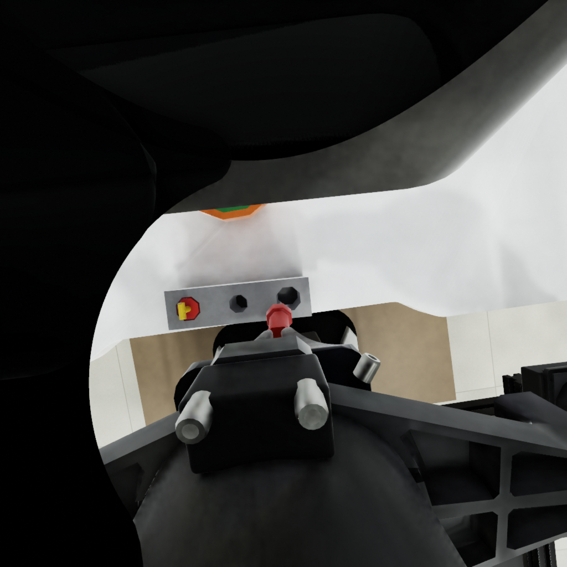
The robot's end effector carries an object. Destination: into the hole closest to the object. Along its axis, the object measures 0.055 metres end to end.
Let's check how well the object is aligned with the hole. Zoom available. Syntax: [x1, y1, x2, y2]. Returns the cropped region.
[230, 250, 330, 350]
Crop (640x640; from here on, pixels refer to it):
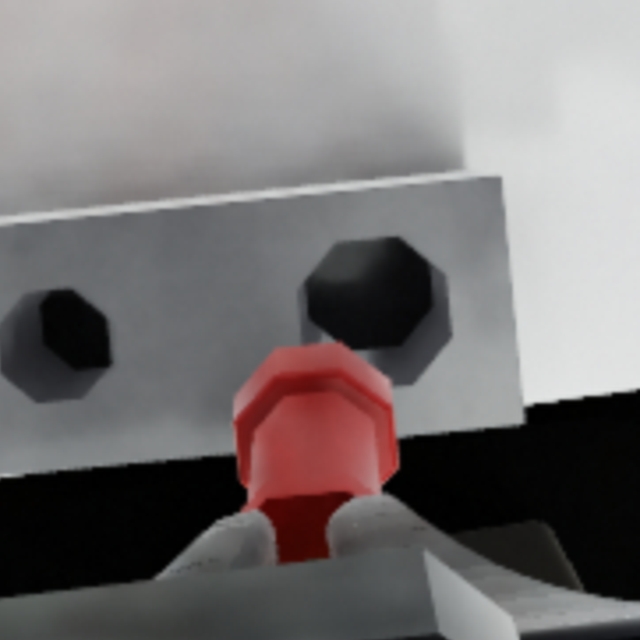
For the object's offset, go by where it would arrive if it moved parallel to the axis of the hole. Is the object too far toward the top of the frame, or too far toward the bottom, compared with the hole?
Too far toward the bottom
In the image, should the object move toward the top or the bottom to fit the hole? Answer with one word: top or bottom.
top
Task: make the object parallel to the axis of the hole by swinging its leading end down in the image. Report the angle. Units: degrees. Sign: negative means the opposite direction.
13
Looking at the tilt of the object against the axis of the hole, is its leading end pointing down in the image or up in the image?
Up
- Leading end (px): [315, 413]
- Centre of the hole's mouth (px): [374, 314]
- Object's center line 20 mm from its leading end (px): [316, 487]
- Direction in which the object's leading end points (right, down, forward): [-0.02, -0.28, 0.96]
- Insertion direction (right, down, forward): [0.00, -0.05, 1.00]
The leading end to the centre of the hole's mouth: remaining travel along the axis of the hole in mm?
Hard to tell from nearly end-on: probably 23 to 45 mm. A look from the side would help.
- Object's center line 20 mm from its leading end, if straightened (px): [313, 447]
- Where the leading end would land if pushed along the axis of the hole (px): [318, 378]
